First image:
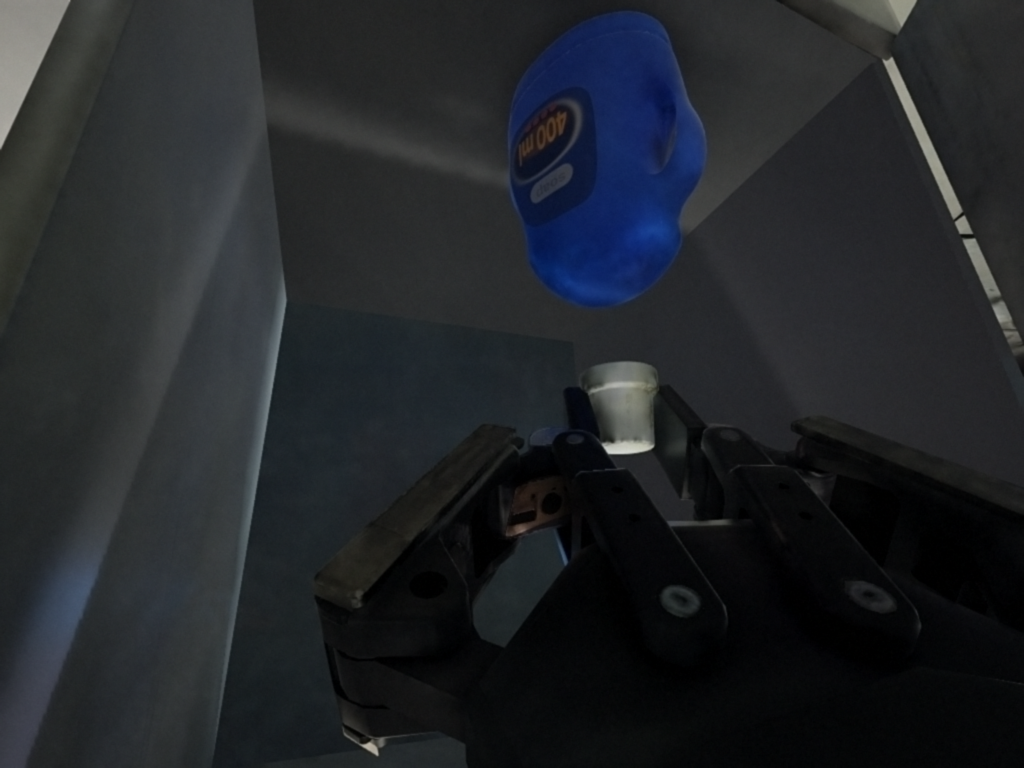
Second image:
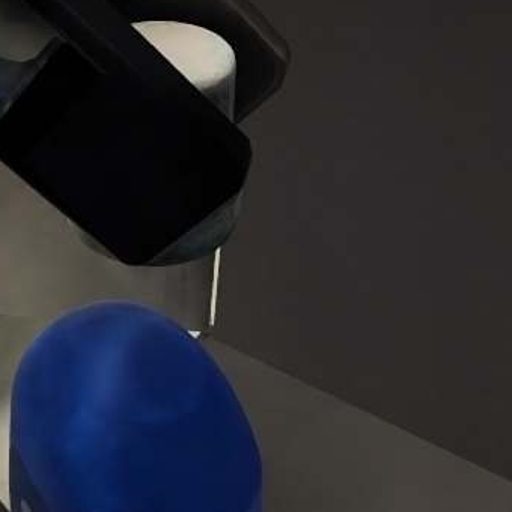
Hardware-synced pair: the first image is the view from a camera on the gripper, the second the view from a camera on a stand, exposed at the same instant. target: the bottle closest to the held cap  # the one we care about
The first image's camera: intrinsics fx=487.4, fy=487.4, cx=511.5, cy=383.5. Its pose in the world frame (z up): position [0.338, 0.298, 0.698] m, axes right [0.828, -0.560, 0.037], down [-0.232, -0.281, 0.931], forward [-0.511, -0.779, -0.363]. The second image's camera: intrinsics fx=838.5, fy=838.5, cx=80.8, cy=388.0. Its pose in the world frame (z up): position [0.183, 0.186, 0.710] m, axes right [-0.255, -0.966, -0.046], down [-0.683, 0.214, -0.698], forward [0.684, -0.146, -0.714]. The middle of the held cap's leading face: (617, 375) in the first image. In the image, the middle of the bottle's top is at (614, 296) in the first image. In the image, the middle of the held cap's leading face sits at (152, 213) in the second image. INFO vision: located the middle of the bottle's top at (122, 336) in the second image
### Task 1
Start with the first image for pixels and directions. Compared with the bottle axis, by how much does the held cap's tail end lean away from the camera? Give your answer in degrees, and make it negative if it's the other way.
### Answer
+1
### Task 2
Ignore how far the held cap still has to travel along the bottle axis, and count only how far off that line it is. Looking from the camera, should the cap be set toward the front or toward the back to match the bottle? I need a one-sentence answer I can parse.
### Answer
It should be set toward the front.
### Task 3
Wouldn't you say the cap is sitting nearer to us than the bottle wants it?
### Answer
No
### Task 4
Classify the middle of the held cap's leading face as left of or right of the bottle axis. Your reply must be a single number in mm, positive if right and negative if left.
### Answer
-2.3
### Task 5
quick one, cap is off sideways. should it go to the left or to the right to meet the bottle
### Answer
to the right
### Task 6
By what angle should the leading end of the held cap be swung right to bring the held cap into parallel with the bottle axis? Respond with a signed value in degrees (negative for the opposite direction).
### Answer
-2
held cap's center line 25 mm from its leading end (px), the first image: (623, 448)
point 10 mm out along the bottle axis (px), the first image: (617, 322)
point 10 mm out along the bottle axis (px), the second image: (122, 291)
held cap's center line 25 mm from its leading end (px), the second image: (159, 52)
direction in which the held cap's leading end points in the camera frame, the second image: [0.02, 0.67, 0.74]
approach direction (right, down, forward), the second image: [0.05, 0.70, 0.71]
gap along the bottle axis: 27.0 mm
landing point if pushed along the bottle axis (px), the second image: (150, 345)
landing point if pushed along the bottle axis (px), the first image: (608, 304)
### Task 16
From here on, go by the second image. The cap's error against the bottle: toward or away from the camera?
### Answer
Toward
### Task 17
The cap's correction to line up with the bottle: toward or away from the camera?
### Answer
Away
